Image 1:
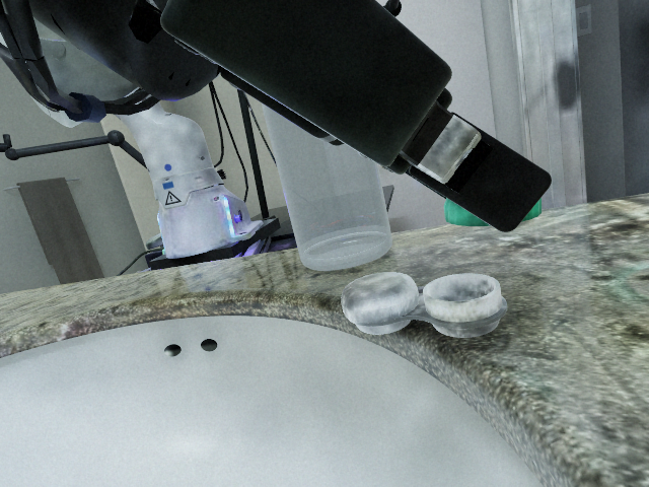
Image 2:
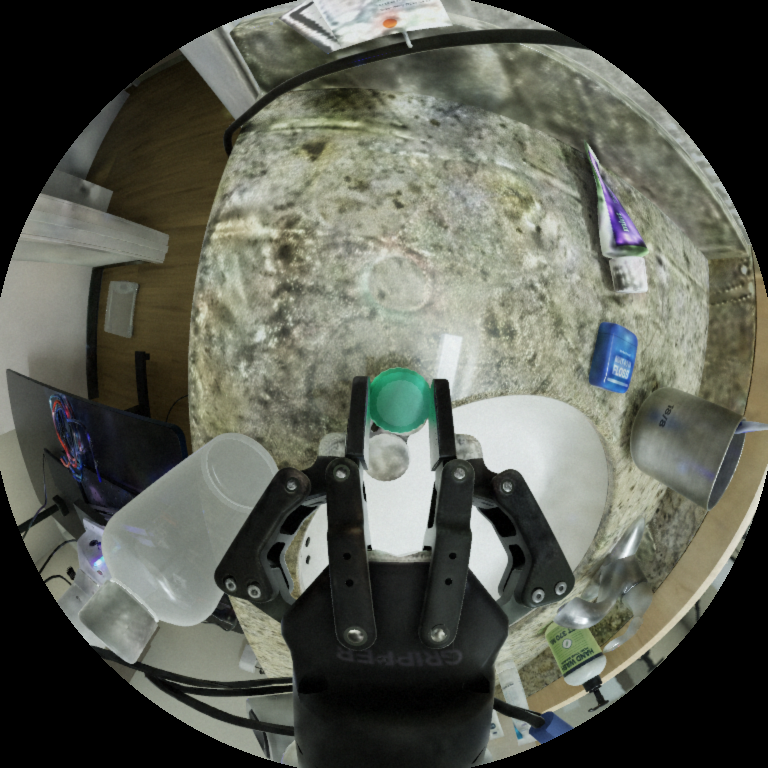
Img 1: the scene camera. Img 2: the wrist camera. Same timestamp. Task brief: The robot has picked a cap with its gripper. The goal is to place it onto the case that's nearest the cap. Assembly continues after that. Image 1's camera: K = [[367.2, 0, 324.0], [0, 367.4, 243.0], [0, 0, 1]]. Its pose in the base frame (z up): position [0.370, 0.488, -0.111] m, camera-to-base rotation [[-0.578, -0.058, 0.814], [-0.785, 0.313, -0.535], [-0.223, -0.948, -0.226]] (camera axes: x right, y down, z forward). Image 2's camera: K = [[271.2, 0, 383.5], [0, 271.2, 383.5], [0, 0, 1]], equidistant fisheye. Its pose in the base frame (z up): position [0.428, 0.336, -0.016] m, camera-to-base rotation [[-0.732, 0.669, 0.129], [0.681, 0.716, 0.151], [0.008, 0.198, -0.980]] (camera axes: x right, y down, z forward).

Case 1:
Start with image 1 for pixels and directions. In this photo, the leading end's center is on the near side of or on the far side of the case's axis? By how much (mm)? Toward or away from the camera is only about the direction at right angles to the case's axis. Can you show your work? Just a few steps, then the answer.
Image 1: leading end at [491, 216], case at [459, 286]
Image 2: leading end at [398, 399], case at [405, 414]
Let g be the gap along the axis, d the offset away from image 1's camera, and s the offset to the right in image 1
s ≈ 13.8 mm
In image 1 it looks 24.2 mm out along the axis: 0.92 g + 0.39 d - 0.02 s = 24.2
In image 2 it looks -1.1 mm across the axis (right is positive): -0.88 d + 0.48 s = -1.1
Solving: g = 22.9 mm, d = 8.8 mm
So: 8.8 mm to the far side
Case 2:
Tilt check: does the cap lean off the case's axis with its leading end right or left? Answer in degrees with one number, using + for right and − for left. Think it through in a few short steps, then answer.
Leading end at [491, 216]
10 mm back along its center line: [489, 188]
If it were straight, that would be at [487, 189]
The difference has a component of 1.8 px right
At about 3.08 px/mm, that's 1.8 / 3.08 = 0.6 mm
Its back end leans asin(0.6 / 10) = 3° that way, so its leading end points left
So: -3
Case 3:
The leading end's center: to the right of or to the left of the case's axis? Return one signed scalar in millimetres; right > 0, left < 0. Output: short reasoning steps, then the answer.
Leading end at [491, 216], case at [459, 286]
Gap along the axis ≈ 22.8 mm
Pushed straight on, it lands at [498, 274]
Its miss has a component of 39.8 px right
Scale that way ≈ 2.89 px/mm
Offset = 39.8 / 2.89 = 13.8 mm
So: 13.8
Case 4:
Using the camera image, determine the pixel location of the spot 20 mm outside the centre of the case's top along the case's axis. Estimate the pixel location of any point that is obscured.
[452, 235]
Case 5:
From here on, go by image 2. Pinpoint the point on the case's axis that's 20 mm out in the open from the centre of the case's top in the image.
[408, 426]
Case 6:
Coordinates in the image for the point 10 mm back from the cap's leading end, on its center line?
[400, 403]
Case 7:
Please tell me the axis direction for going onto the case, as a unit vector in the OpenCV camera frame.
[-0.01, -0.20, 0.98]
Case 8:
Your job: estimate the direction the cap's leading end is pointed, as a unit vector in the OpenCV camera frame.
[0.00, -0.14, 0.99]
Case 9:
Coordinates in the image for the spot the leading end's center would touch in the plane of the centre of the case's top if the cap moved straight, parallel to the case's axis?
[396, 389]
